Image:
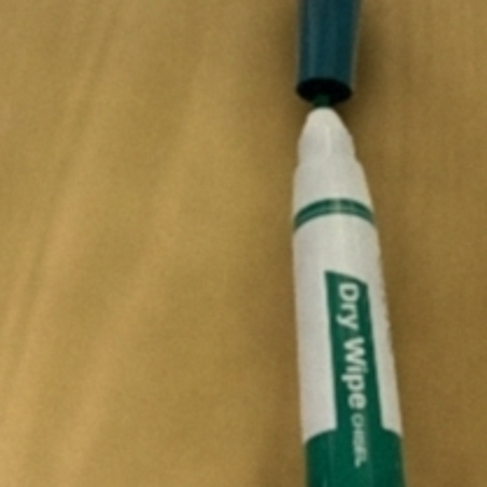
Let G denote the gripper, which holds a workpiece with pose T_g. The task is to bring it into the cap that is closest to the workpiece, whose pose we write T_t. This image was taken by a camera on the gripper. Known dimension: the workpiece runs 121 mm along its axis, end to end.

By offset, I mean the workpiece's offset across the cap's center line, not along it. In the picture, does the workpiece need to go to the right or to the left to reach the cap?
It needs to go to the right.

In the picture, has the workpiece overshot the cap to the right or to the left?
It has overshot to the left.

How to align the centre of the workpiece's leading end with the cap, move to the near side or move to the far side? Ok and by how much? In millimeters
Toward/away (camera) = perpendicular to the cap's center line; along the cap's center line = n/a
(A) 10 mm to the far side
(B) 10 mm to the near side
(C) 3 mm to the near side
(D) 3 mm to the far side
A

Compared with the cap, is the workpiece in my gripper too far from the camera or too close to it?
It's too close to the camera.

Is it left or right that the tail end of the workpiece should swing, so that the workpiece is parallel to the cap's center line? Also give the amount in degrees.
left, 7.2 deg

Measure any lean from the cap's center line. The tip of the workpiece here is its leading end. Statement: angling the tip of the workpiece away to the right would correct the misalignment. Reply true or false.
true

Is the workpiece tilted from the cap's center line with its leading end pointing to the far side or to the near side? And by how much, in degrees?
far side, 13.6 deg

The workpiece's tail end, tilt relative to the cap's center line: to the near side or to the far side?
near side
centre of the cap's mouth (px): (323, 91)
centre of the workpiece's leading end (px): (319, 97)
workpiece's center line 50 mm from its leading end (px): (337, 273)
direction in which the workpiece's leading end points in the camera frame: [-0.01, -0.90, 0.45]
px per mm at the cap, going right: 4.0
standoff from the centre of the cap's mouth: 7 mm
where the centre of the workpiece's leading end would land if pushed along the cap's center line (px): (321, 71)
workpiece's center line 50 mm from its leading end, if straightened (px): (305, 296)
